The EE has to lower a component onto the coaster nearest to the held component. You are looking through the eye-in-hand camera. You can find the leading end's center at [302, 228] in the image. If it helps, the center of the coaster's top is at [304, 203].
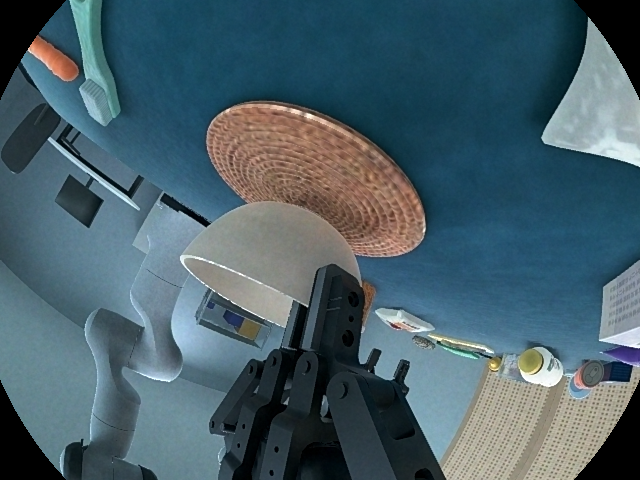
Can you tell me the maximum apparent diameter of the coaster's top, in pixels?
240
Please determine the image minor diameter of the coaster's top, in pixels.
110
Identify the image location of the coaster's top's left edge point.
[206, 155]
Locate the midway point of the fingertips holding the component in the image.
[328, 289]
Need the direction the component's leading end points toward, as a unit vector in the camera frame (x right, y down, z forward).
[0.35, -0.81, 0.48]
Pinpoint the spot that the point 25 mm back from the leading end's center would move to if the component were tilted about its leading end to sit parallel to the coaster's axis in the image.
[286, 258]
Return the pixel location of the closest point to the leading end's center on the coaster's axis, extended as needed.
[296, 218]
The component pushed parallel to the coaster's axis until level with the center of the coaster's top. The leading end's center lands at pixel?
[309, 213]
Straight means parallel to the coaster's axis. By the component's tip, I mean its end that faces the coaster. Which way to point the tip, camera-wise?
Toward the camera.
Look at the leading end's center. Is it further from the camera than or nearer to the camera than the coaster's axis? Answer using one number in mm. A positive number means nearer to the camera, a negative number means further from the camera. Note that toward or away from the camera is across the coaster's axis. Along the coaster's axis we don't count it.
-13.0
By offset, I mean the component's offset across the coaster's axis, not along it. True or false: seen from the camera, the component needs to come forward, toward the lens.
True
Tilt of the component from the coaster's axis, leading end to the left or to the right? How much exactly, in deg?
0 degrees
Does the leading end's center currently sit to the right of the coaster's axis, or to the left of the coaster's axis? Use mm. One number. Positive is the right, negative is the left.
6.7
